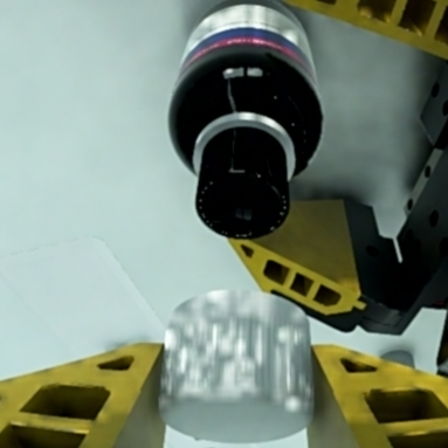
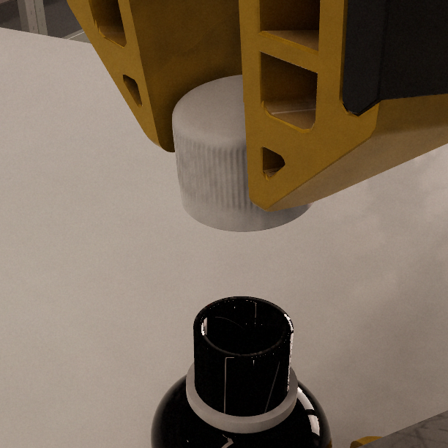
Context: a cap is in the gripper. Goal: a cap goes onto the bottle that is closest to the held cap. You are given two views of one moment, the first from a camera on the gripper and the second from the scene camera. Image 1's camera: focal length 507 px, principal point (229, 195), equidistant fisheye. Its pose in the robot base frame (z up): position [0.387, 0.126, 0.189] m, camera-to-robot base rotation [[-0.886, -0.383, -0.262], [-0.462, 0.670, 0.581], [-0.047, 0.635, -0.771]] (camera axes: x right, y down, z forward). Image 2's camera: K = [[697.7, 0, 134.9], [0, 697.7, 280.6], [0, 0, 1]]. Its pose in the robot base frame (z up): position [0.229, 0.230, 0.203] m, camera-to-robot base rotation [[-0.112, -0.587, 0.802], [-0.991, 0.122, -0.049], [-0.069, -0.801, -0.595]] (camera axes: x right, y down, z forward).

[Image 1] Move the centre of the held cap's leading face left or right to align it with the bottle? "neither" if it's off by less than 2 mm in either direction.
neither
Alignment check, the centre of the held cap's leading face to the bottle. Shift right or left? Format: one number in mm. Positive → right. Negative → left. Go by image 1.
0
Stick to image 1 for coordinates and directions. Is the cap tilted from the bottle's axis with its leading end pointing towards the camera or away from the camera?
towards
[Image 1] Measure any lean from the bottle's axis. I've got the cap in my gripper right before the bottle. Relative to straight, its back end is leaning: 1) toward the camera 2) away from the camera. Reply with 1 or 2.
2
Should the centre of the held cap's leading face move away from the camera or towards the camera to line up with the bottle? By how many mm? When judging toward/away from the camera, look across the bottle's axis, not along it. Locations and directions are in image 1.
0 mm
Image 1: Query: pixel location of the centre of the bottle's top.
(242, 205)
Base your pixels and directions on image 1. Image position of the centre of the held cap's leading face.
(238, 328)
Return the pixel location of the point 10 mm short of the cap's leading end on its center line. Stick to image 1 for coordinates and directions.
(237, 375)
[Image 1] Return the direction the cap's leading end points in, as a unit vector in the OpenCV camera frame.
[0.04, -0.71, 0.71]
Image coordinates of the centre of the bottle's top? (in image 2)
(243, 326)
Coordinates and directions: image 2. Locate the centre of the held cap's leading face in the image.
(247, 191)
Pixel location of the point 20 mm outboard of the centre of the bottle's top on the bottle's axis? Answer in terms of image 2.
(245, 256)
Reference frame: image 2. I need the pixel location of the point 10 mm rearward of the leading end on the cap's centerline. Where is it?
(245, 148)
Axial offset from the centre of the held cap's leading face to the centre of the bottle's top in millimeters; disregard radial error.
36 mm
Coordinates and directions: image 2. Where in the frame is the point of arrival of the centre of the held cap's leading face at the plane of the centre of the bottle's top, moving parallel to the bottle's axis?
(243, 327)
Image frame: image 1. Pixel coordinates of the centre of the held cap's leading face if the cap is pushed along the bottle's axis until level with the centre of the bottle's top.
(243, 206)
